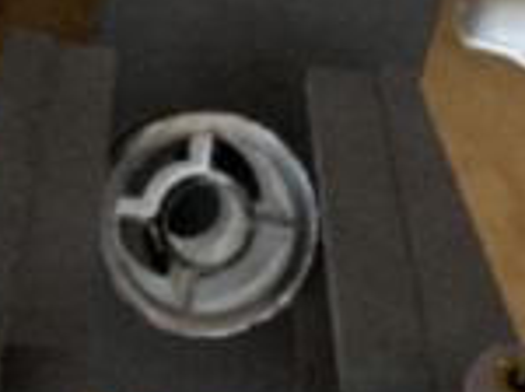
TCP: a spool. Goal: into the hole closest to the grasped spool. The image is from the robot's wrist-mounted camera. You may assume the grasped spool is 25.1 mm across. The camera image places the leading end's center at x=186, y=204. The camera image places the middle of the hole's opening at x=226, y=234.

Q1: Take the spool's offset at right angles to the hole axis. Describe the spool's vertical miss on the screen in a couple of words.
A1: Too far up
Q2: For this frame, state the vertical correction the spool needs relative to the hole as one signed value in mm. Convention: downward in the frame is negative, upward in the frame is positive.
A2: -4.9 mm
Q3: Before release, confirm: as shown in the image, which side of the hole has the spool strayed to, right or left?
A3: Left
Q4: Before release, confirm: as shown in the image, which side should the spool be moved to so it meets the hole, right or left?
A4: Right
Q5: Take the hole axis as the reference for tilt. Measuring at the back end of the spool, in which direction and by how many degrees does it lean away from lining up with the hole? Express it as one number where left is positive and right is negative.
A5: -10°
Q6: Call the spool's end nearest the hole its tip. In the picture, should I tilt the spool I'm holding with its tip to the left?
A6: No
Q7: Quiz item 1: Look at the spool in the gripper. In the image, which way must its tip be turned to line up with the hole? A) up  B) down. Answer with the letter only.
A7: A
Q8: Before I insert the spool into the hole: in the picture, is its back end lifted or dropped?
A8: Lifted
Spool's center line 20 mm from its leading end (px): x=198, y=215
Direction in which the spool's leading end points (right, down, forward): [-0.12, 0.06, 0.99]
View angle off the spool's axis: 5°
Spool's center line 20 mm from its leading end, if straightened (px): x=167, y=222
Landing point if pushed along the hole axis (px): x=194, y=197
